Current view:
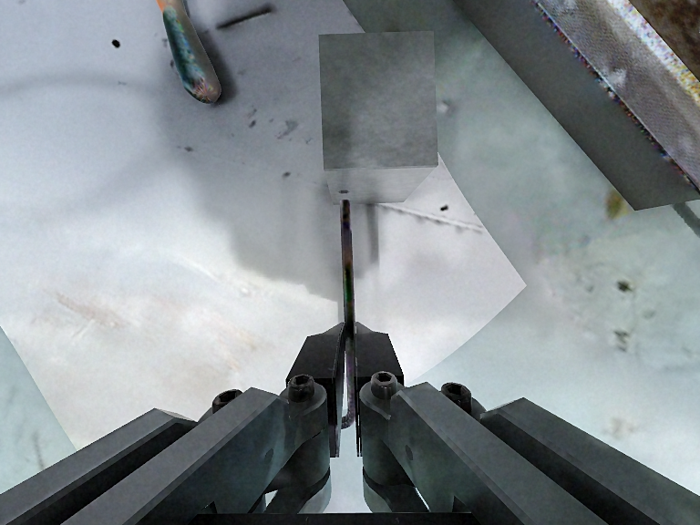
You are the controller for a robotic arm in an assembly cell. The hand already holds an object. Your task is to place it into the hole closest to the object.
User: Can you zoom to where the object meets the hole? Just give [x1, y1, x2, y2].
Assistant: [300, 170, 400, 270]
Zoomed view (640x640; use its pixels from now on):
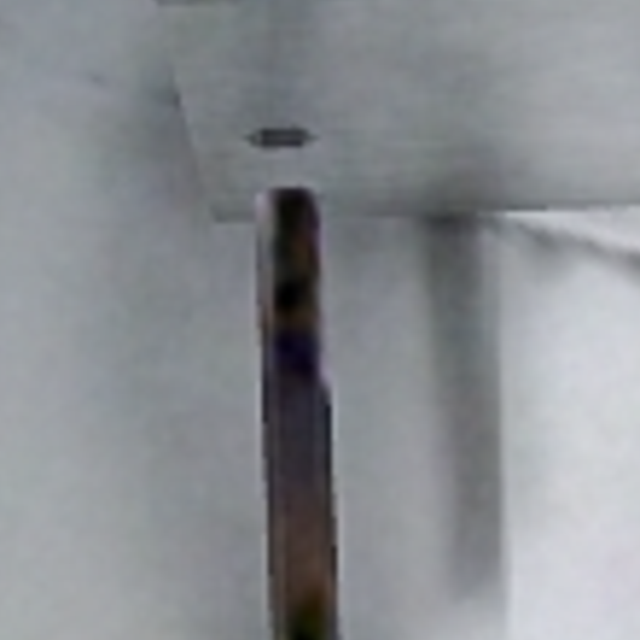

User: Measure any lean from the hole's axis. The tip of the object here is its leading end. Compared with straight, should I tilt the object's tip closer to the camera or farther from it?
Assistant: Closer to the camera.

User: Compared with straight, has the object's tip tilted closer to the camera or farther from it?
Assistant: Farther from the camera.

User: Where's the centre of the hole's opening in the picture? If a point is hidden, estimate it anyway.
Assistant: (281,138)

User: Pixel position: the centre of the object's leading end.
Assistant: (288,196)

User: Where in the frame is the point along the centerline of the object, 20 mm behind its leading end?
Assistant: (297,448)

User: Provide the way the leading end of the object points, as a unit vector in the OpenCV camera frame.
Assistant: [-0.04, -1.00, 0.07]

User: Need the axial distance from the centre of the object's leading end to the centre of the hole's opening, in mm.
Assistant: 4.1

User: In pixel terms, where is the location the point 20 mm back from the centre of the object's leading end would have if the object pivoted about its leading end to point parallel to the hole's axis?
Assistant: (297,450)

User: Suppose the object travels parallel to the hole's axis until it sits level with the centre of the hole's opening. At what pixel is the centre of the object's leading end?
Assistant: (286,144)

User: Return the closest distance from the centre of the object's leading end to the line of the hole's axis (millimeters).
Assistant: 1.7
